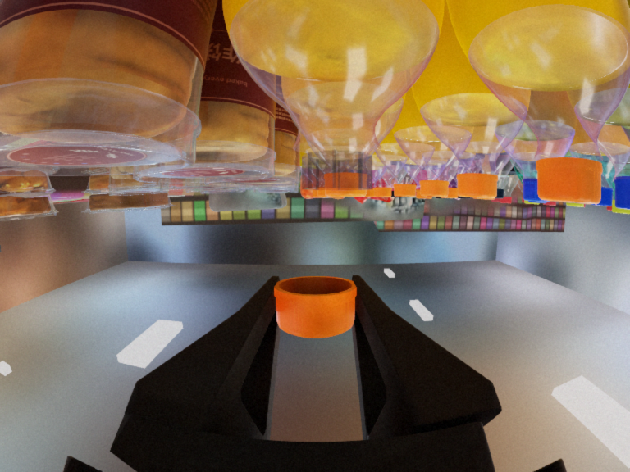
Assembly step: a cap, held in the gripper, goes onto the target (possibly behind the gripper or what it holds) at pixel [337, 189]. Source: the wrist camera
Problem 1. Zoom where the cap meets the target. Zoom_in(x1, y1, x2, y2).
zoom_in(190, 120, 420, 350)
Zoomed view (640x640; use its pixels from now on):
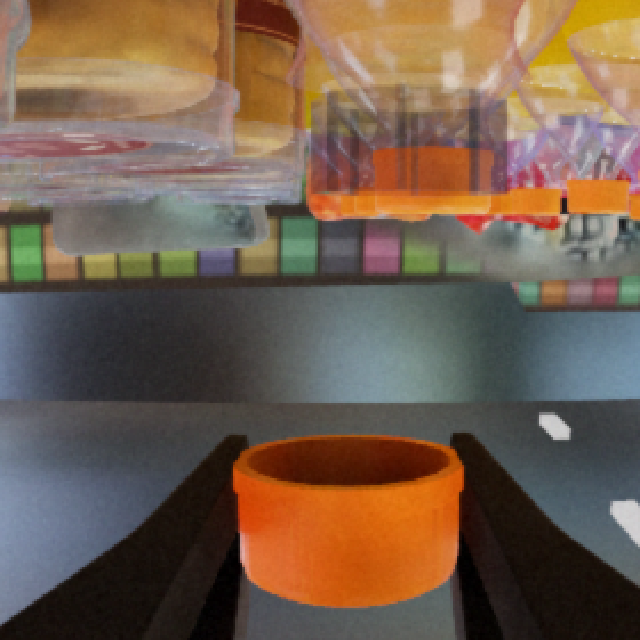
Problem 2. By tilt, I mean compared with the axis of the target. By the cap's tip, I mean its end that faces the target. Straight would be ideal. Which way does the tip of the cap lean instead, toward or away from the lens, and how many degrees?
Away from the lens, 4°
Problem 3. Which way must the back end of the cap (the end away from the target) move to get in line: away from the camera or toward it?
Away from the camera
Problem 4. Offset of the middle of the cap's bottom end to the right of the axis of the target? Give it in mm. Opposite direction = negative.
-8.0
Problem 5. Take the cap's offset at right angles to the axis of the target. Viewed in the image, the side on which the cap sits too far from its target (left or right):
Left
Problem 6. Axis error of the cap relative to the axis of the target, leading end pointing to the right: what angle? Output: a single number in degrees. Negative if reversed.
0
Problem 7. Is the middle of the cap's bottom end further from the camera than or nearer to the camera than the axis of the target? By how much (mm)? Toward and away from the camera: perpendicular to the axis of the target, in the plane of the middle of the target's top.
Unclear from this view: somewhere between 15.0 mm nearer and 10.0 mm further. I'd look again from closer, or from another side.
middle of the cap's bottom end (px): (348, 458)
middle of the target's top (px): (408, 193)
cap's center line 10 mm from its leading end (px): (348, 527)
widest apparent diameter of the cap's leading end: 233 px
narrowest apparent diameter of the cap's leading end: 56 px
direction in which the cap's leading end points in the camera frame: [-0.01, -1.00, -0.07]
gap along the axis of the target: 35.8 mm
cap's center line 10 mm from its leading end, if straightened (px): (348, 526)
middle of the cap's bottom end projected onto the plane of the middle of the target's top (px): (347, 192)
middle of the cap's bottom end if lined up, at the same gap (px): (406, 453)
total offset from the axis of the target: 8.5 mm
